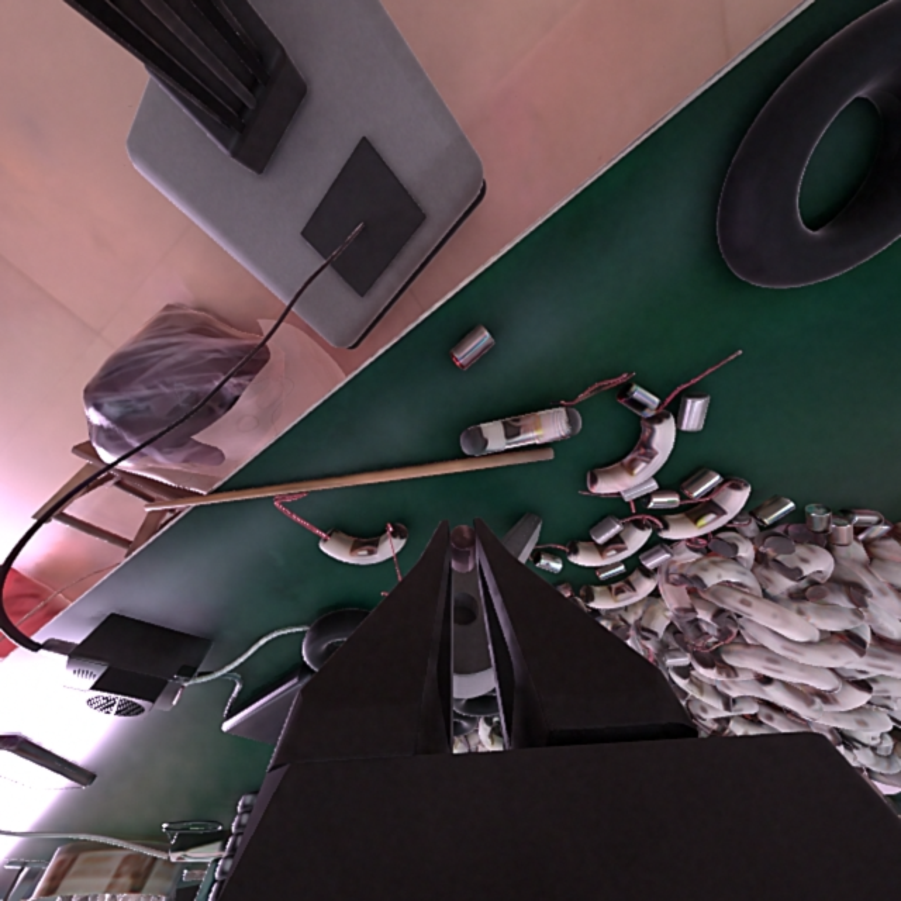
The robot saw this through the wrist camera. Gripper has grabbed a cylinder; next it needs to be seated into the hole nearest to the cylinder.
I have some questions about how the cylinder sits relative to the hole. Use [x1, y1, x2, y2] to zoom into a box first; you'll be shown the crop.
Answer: [400, 500, 560, 660]
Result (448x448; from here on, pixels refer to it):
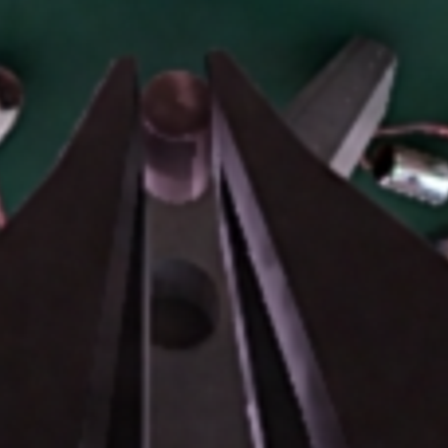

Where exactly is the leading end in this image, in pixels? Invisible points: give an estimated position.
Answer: (175, 169)

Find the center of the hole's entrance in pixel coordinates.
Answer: (174, 302)

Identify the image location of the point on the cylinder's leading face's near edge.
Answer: (173, 204)

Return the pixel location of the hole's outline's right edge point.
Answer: (221, 305)

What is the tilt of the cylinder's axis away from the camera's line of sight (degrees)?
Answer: 28.8

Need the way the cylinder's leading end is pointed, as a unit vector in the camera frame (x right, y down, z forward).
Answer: [0.00, 0.77, 0.64]

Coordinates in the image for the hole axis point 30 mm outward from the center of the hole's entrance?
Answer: (178, 181)

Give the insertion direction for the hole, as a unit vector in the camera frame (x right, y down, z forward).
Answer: [0.00, 0.87, 0.49]

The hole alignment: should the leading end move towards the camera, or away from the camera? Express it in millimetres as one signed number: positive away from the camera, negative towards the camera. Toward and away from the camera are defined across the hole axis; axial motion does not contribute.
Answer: -5.1

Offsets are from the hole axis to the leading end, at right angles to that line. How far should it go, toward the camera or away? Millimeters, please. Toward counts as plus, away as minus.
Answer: +5.1 mm

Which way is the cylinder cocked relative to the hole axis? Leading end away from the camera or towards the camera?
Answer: away

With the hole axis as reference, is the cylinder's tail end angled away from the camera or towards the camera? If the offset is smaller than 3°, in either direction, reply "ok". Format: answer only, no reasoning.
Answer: towards

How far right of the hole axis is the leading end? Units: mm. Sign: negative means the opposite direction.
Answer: -0.6
